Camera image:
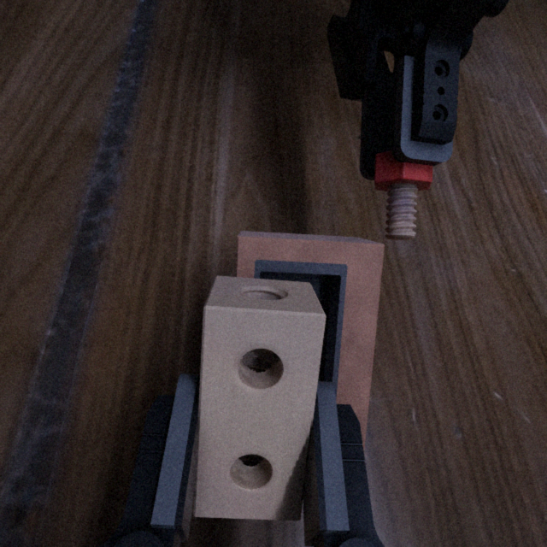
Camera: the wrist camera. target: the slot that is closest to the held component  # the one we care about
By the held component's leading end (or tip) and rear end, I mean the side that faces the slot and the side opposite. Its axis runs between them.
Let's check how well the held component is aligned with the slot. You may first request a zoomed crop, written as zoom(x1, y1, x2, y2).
zoom(90, 190, 410, 510)
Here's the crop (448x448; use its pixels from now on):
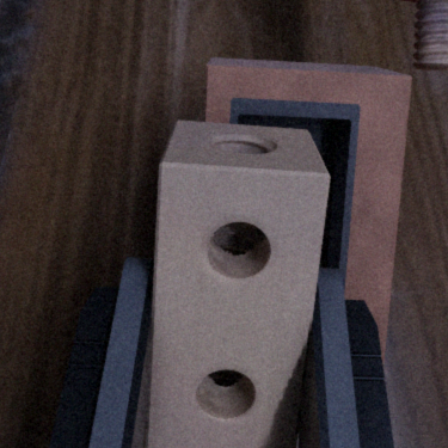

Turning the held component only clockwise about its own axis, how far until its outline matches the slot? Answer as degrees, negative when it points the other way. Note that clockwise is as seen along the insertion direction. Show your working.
Across its leading end, its midline runs from (168, 246) to (294, 253)
Matched to the slot, that would run from (168, 247) to (295, 252)
So it's rolled about 2° clockwise
=> -2

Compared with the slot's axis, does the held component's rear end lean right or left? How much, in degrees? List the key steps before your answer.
Leading end at (232, 250)
20 mm back along its center line: (232, 297)
If it were straight, that would be at (232, 288)
The difference has a component of 1.3 px left
At about 4.99 px/mm, that's 1.3 / 4.99 = 0.3 mm
Its rear end leans asin(0.3 / 20) = 1° that way, so its leading end points right
=> 1° left

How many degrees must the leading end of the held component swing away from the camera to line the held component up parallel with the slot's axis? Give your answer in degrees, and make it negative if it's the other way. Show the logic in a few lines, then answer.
If it were straight, the held component would be seen about 22° from end-on
It's seen about 27° from end-on
Its rear end leans 27 - 22 = 5° farther from the camera, so its leading end points closer to the camera
=> +5

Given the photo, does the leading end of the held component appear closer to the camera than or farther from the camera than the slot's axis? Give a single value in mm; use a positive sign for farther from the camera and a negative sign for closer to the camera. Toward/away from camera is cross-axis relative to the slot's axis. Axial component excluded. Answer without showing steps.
-5.3

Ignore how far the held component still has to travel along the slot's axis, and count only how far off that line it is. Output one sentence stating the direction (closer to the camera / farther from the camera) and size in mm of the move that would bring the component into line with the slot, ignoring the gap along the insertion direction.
Move it 5.3 mm farther from the camera.

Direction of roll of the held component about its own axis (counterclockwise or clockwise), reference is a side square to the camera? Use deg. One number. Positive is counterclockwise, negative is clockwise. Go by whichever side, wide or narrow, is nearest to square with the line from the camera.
-4

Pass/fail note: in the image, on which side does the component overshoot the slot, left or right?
Left

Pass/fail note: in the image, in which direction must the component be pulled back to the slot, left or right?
Right

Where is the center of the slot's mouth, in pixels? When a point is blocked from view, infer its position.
(287, 227)

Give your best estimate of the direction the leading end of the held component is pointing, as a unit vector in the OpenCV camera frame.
[-0.04, -0.25, 0.97]

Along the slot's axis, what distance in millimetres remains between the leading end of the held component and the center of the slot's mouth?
23.6 mm

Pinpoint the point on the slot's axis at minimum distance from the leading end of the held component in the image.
(297, 262)

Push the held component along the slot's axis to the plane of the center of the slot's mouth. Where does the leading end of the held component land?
(232, 217)

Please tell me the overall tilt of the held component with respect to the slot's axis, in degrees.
5
